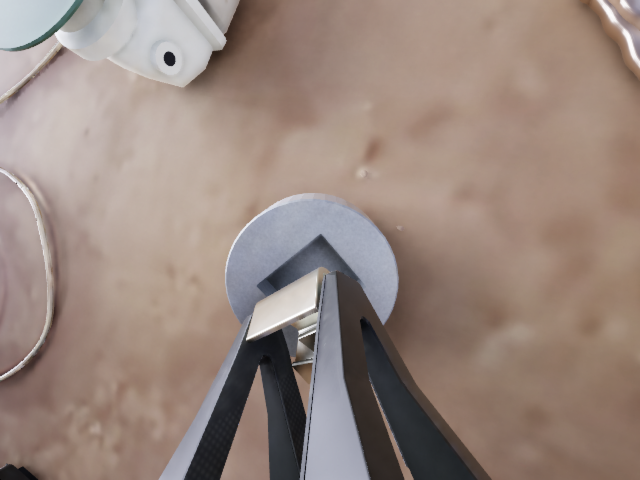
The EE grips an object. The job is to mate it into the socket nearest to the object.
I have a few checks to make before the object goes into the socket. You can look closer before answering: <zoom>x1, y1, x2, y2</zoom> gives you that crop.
<zoom>200, 160, 420, 380</zoom>
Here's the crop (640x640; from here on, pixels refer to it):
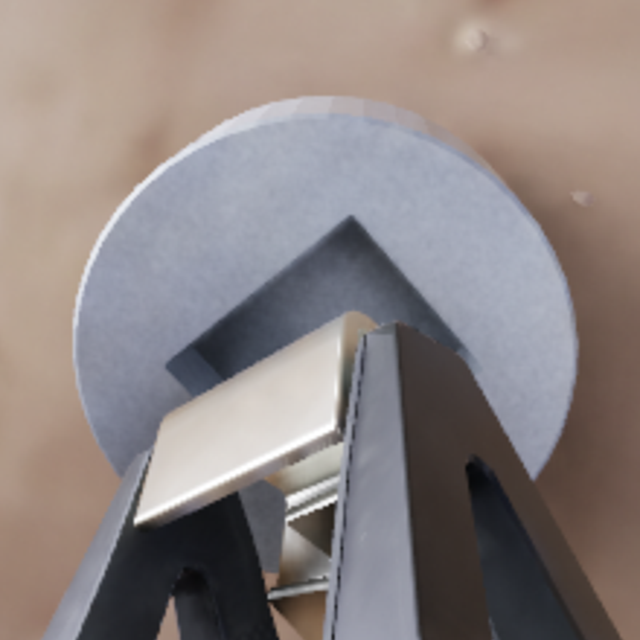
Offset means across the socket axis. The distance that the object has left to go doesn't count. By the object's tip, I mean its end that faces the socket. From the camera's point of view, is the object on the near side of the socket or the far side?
The near side.
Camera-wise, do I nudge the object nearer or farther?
farther
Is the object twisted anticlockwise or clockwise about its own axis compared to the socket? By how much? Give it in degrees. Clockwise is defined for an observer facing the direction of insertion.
0 degrees
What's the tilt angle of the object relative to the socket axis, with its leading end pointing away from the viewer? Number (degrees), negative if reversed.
-26
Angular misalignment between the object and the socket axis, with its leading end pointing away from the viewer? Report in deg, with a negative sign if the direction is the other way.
-26
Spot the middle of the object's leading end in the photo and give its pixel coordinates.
(320, 404)
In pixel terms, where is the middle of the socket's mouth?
(323, 367)
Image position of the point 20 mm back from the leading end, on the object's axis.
(306, 550)
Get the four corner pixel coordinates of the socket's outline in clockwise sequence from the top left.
(162, 365), (351, 213), (485, 369), (297, 505)
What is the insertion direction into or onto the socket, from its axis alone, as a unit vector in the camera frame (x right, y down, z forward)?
[0.02, -0.26, 0.96]
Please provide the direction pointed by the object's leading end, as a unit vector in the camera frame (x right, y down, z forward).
[0.05, -0.65, 0.76]
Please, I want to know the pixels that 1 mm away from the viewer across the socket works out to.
6.0
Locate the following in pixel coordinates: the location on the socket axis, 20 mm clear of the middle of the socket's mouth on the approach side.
(314, 434)
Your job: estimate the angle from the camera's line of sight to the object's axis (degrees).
53 degrees
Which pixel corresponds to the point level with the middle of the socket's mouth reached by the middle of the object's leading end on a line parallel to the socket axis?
(326, 352)
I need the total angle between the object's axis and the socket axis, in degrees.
26 degrees
